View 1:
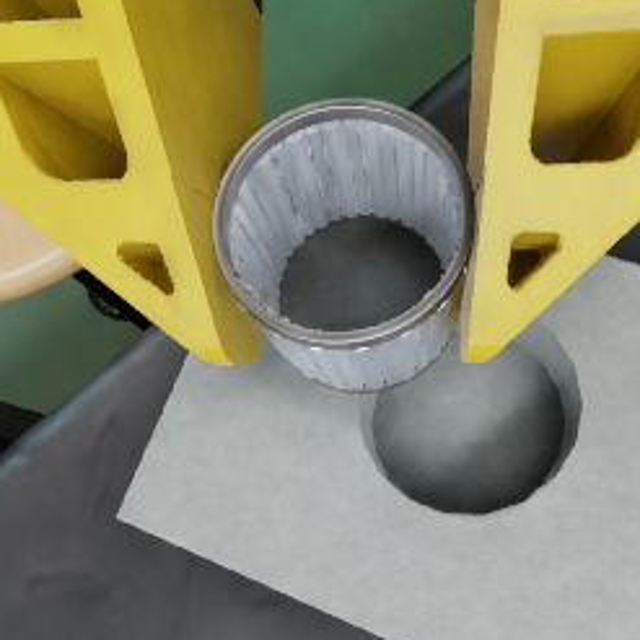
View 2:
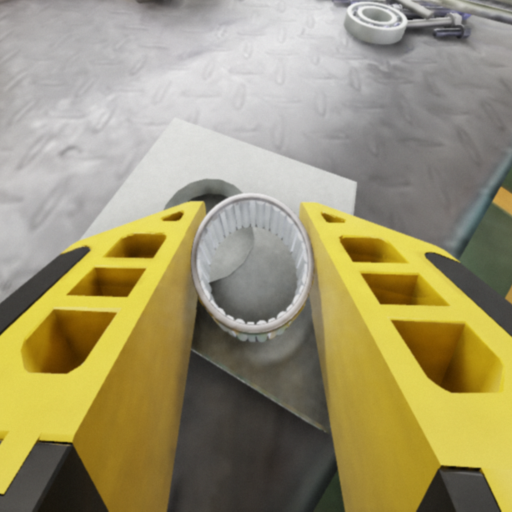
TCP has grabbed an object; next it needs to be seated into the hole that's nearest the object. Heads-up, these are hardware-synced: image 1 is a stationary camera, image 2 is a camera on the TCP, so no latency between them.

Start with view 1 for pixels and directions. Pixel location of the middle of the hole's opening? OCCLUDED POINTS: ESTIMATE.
[467, 404]
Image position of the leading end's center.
[364, 300]
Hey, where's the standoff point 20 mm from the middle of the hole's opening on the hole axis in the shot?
[469, 363]
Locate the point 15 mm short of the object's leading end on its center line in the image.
[350, 250]
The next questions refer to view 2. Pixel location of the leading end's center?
[253, 274]
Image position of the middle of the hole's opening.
[207, 223]
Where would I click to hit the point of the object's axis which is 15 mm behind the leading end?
[251, 260]
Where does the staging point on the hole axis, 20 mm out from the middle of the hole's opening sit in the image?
[203, 199]
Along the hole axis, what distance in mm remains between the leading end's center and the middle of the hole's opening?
5 mm
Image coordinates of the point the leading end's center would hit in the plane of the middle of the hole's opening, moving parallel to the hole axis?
[252, 278]
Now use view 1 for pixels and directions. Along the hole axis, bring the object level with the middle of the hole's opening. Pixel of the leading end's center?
[369, 312]
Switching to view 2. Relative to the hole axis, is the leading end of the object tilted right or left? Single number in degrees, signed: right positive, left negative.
4
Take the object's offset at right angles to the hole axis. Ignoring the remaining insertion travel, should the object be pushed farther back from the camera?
Yes.
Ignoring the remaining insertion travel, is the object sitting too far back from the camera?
No.
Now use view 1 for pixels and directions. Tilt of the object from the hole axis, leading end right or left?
left
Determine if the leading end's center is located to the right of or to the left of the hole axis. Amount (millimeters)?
12 mm left
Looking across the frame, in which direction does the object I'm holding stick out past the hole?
To the left.
